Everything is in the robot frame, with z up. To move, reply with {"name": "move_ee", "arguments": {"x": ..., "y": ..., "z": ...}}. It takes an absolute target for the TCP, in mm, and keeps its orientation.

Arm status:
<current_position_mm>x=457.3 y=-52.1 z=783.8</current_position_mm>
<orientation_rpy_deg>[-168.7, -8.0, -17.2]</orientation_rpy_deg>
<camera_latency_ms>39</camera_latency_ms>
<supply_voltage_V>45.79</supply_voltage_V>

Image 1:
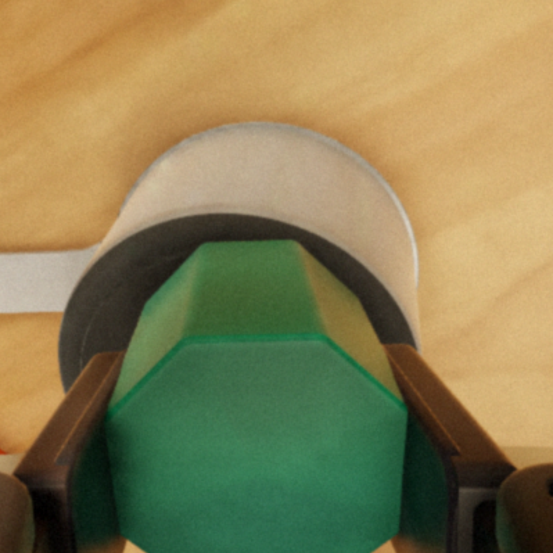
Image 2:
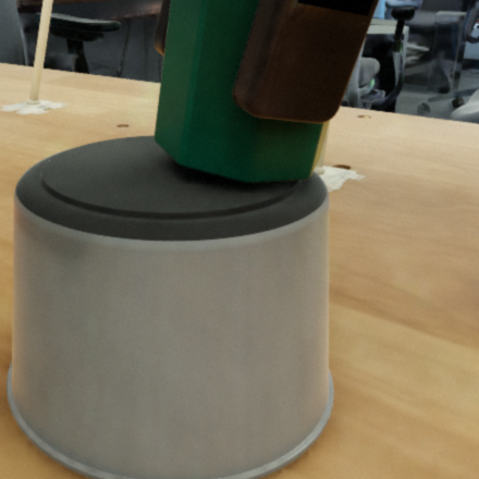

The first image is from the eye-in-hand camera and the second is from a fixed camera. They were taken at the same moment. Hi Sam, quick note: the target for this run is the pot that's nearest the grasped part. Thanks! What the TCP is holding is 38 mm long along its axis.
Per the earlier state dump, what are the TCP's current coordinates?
x=457.3 y=-52.1 z=783.8

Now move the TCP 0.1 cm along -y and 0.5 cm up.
{"name": "move_ee", "arguments": {"x": 457.3, "y": -53.1, "z": 788.8}}
